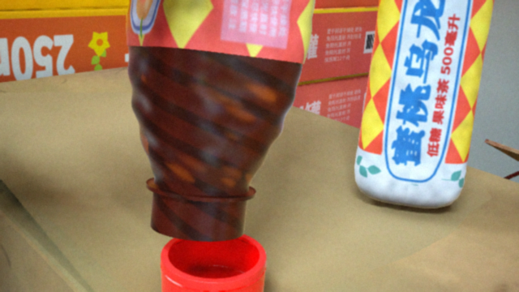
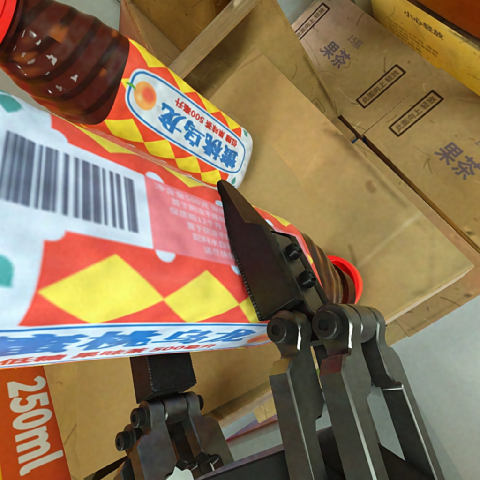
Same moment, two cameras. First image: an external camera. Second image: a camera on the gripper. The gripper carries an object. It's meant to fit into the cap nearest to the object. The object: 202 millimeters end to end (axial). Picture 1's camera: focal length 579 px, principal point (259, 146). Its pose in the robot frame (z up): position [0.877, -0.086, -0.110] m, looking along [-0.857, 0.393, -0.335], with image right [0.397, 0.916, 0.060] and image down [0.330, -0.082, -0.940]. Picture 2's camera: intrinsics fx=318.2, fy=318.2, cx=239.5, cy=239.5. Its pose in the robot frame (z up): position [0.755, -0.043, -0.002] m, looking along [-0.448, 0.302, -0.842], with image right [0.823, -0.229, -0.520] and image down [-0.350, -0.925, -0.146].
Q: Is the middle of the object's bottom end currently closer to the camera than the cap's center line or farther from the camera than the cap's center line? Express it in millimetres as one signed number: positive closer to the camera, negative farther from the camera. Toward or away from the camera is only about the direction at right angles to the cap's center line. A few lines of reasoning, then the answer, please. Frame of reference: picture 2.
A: Picture 2: leading end at (330, 294), cap at (328, 284)
Picture 1: leading end at (197, 227), cap at (214, 253)
Let g be the gap along the axis, d the offset away from picture 2's camera, and s the offset downward in picture 2
s ≈ 6.3 mm
In picture 2 it looks -1.4 mm out along the axis: 0.27 g + 0.96 d - 0.05 s = -1.4
In picture 1 it looks 9.0 mm out along the axis: 0.86 g + 0.5 d - 0.01 s = 9.0
Solving: g = 13.4 mm, d = -4.9 mm
So: 4.9
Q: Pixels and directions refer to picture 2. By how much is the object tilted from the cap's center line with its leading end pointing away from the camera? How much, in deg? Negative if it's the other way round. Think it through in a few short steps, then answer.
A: If it were straight, the object would be seen about 16° from end-on
It's seen about 29° from end-on
Its back end leans 29 - 16 = 13° farther from the camera, so its leading end points closer to the camera
So: -13
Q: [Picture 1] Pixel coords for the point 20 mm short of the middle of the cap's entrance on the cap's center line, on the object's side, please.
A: (215, 205)
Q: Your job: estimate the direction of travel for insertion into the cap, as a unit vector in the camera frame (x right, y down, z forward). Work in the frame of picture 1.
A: [-0.06, 0.94, 0.33]
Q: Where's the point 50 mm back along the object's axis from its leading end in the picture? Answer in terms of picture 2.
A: (284, 286)
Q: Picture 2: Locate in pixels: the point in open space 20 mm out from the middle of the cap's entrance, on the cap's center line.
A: (319, 283)
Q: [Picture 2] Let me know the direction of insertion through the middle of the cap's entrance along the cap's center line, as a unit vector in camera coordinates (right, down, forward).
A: [0.52, 0.15, 0.84]
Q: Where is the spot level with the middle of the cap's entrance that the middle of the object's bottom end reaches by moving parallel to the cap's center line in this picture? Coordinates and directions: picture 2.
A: (336, 294)
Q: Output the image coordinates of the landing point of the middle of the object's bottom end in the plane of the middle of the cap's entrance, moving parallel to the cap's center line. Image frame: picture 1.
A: (196, 260)
